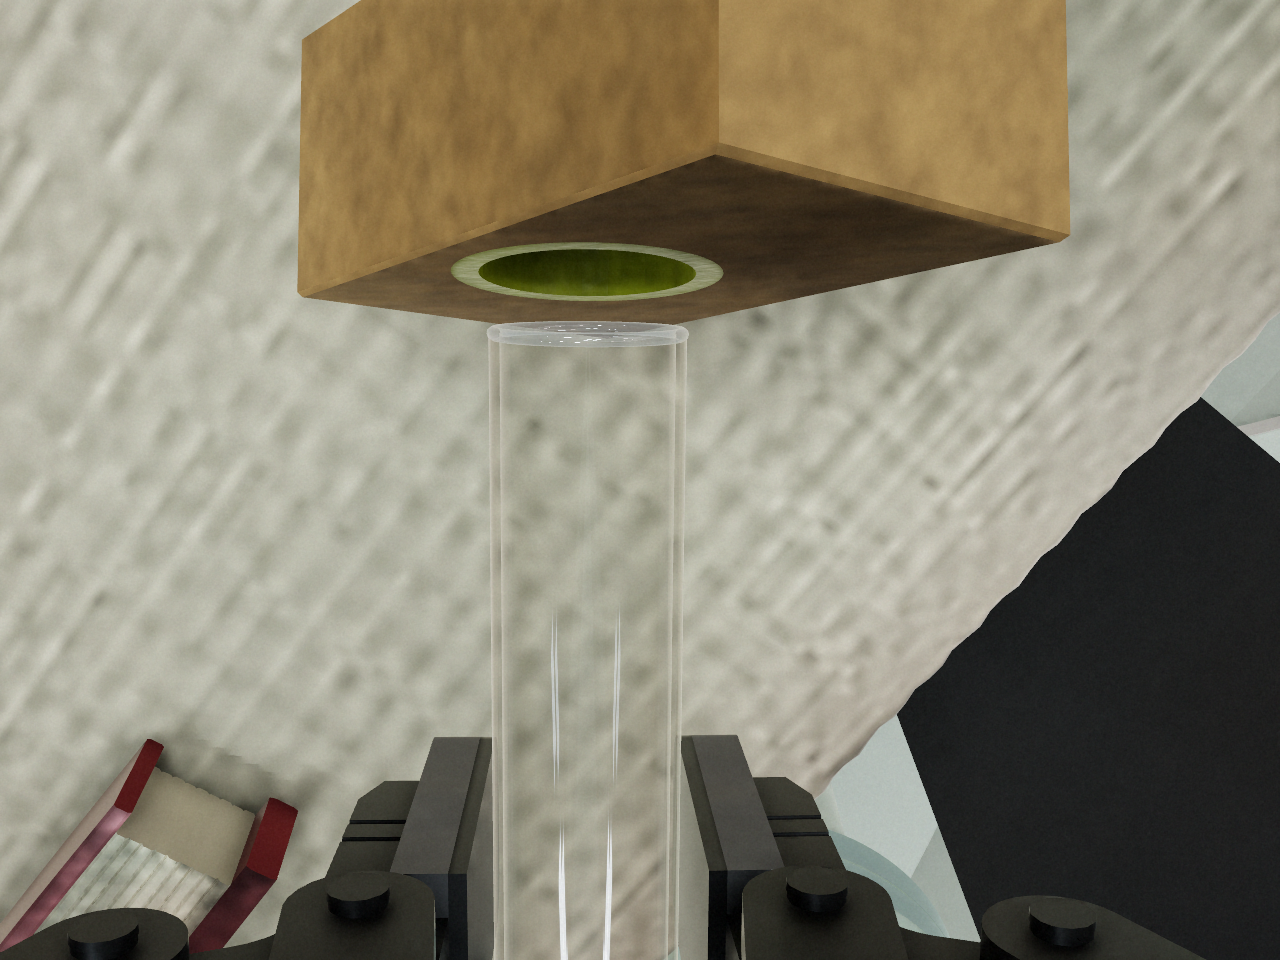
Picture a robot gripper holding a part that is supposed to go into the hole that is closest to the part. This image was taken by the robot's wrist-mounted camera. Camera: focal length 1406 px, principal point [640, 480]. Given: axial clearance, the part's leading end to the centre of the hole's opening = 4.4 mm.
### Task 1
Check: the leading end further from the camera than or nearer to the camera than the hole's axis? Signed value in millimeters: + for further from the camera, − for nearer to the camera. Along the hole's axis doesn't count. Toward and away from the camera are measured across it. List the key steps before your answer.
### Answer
Leading end at [588, 326], hole at [587, 274]
Gap along the axis ≈ 4.4 mm
Pushed straight in, it lands at [588, 283]
Its miss has a component of 9.0 px further from the camera
Scale that way ≈ 2.12 px/mm
Offset = 9.0 / 2.12 = 4.2 mm
Answer: +4.2
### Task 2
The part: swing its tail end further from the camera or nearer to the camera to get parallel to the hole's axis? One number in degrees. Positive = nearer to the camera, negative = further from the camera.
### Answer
+14
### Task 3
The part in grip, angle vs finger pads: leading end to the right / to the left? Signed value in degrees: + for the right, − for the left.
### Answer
0
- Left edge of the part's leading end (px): [486, 326]
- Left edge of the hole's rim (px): [478, 273]
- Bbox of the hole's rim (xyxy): [478, 249, 696, 296]
